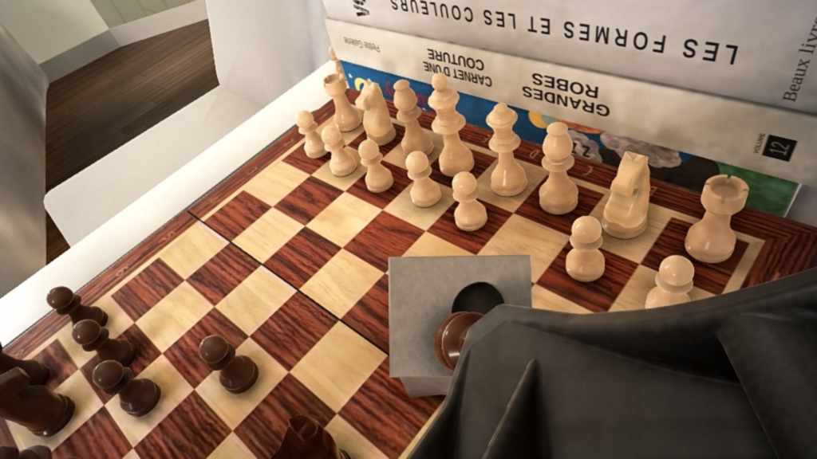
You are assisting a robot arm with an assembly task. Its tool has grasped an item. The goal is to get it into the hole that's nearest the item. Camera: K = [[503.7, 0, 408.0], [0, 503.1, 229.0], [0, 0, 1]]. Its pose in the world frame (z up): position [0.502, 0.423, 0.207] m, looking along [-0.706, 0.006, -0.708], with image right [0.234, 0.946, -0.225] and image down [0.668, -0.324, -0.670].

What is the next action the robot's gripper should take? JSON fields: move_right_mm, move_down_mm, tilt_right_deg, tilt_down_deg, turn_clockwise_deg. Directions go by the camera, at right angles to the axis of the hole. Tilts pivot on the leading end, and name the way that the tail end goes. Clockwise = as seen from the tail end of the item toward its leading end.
{"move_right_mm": 7.0, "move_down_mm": -7.7, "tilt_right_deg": -21, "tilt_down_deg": 3, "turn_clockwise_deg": 0}
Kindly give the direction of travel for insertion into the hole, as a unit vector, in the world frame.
[-0.65, 0.00, -0.76]
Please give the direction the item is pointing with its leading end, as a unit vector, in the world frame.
[-0.66, -0.35, -0.67]
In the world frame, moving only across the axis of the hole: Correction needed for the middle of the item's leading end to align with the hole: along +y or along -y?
+y
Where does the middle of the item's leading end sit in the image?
(461, 341)
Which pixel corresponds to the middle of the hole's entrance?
(482, 313)
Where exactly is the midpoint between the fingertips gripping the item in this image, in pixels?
(510, 332)
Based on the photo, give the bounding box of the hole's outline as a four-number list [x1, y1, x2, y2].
[451, 281, 514, 344]
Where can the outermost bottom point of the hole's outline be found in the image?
(483, 344)
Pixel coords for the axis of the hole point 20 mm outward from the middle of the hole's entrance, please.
(492, 319)
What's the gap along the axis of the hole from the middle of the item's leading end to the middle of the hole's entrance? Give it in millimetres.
Hard to tell when looking along the axis: about 0 to 10 mm. A look from the side would settle it.
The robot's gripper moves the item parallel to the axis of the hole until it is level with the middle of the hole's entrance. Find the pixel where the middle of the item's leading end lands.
(459, 338)
